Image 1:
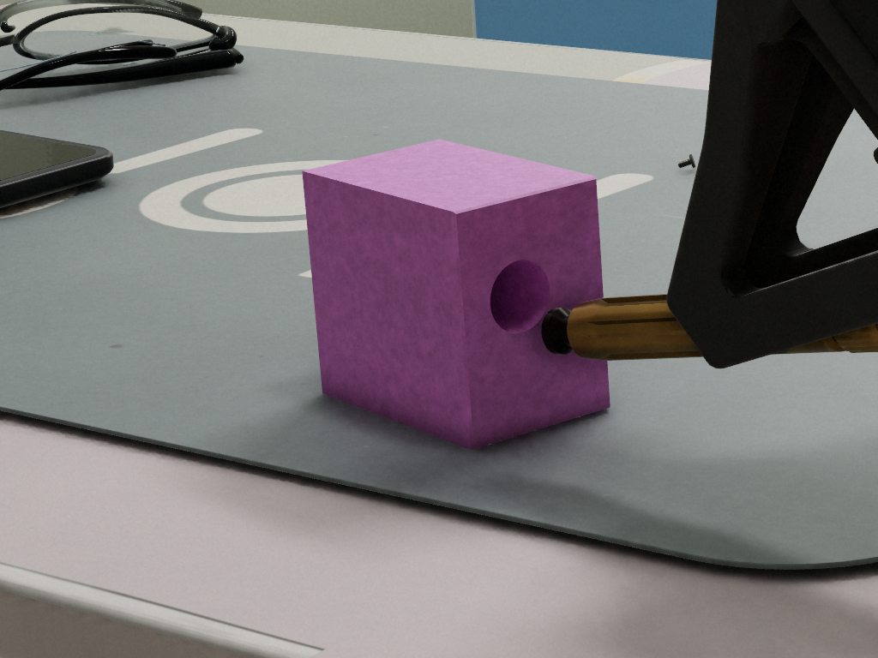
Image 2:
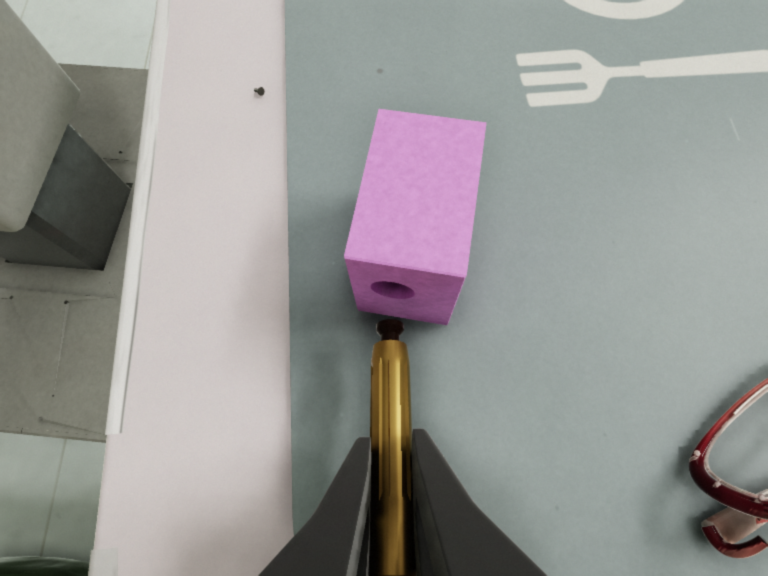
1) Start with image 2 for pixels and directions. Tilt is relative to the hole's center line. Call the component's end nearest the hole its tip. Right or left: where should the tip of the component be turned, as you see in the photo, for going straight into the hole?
right
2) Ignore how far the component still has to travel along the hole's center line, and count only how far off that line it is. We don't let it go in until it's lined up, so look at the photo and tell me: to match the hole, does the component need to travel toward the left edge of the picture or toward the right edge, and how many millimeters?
Toward the left edge, 1.1 mm
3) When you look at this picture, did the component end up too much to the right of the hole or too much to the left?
right
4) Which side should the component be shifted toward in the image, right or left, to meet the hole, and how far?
Left, 1.1 mm
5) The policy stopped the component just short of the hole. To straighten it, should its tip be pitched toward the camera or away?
Its tip should be pitched toward the camera.
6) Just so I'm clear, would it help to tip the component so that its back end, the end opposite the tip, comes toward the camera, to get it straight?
No
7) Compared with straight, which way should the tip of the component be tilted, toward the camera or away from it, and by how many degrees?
Toward the camera, 12°
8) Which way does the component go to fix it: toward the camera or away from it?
Toward the camera, 4.7 mm.
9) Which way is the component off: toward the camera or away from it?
Away from the camera, 4.7 mm.
